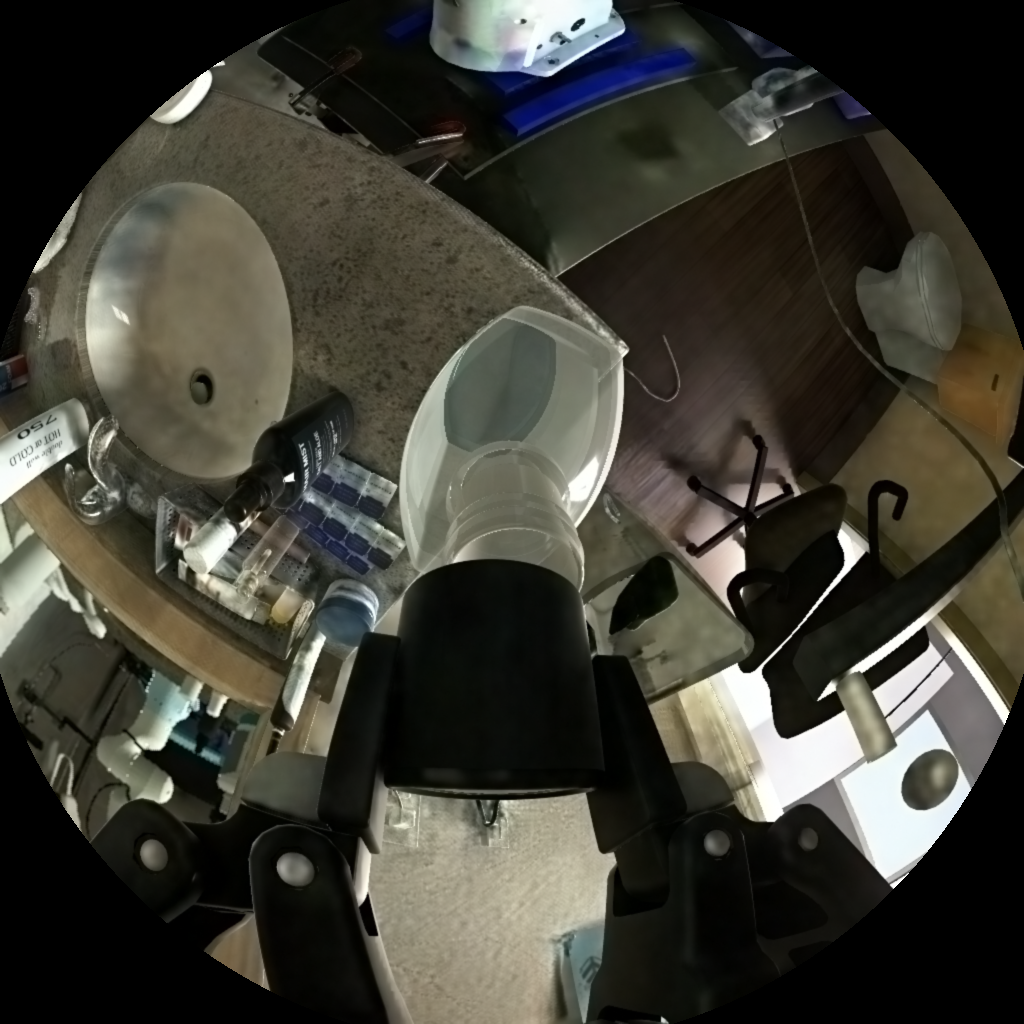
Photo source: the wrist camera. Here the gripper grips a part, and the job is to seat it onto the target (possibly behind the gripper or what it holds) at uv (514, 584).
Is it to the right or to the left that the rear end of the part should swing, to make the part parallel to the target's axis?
right
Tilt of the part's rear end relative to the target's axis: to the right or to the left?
left
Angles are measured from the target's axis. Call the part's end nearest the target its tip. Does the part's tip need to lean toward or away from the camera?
It needs to lean away from the camera.
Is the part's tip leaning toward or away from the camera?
It's leaning toward the camera.
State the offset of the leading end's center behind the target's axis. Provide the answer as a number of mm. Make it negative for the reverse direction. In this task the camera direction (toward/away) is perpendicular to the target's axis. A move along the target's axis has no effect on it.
2
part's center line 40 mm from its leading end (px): (492, 792)
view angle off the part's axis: 59°
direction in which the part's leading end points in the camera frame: [-0.02, -0.68, 0.73]
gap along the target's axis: 7 mm
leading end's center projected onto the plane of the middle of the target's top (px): (492, 592)
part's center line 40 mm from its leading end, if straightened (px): (497, 783)
